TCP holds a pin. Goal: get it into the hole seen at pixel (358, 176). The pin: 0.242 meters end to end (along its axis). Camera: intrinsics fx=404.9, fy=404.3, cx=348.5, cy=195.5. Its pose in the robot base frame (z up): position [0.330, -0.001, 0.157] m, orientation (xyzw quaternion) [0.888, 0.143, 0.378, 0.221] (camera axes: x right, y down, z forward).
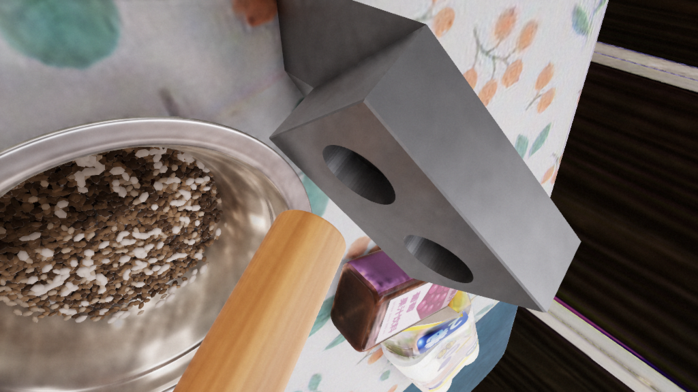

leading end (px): (311, 233)
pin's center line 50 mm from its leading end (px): (239, 373)
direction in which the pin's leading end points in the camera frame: [0.34, -0.72, 0.61]
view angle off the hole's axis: 67°
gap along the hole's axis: 20 mm
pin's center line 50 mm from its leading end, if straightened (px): (213, 359)
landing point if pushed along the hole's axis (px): (344, 190)
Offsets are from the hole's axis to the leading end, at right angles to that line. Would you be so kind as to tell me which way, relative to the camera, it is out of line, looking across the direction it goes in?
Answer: Away from the camera
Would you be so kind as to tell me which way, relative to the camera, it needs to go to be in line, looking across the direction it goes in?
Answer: Toward the camera
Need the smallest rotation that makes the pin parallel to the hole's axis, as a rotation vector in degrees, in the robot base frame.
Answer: [16, -9, 9]
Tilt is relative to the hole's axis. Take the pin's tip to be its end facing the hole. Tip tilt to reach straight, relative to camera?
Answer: 19° toward the camera.
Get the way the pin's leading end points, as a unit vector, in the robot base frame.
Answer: [0.61, 0.59, -0.53]
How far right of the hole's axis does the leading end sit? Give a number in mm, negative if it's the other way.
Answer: -1
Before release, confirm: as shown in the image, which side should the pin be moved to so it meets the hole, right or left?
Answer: Right
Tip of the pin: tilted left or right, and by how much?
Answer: Left by 9°
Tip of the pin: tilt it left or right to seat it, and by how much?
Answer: Right by 9°
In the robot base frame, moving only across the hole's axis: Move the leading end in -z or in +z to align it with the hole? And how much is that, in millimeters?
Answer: +z, 11 mm
